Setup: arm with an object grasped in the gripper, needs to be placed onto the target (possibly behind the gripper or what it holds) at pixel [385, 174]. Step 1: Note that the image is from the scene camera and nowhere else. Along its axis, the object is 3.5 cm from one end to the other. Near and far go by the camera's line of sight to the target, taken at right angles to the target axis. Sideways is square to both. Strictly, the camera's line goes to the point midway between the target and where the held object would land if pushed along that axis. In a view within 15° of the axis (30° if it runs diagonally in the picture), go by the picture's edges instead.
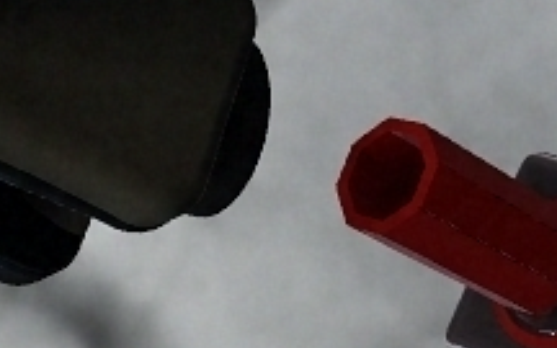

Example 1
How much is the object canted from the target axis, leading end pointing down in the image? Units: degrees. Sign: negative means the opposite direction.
-13
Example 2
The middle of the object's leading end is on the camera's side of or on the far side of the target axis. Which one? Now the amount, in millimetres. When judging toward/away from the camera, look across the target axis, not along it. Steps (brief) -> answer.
Leading end at (218, 125), target at (385, 174)
Gap along the axis ≈ 22.8 mm
Pushed straight on, it lands at (378, 209)
Its miss has a component of 10.2 px towards the camera
Scale that way ≈ 7.2 px/mm
Offset = 10.2 / 7.2 = 1.4 mm
Answer: 1.4 mm to the camera's side
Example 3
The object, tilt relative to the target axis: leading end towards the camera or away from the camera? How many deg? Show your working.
If it were straight, the object would be seen about 51° from end-on
It's seen about 59° from end-on
Its rear end leans 59 - 51 = 8° away from the camera, so its leading end points towards the camera
Answer: 8° towards
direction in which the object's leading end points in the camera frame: [0.85, 0.17, 0.49]
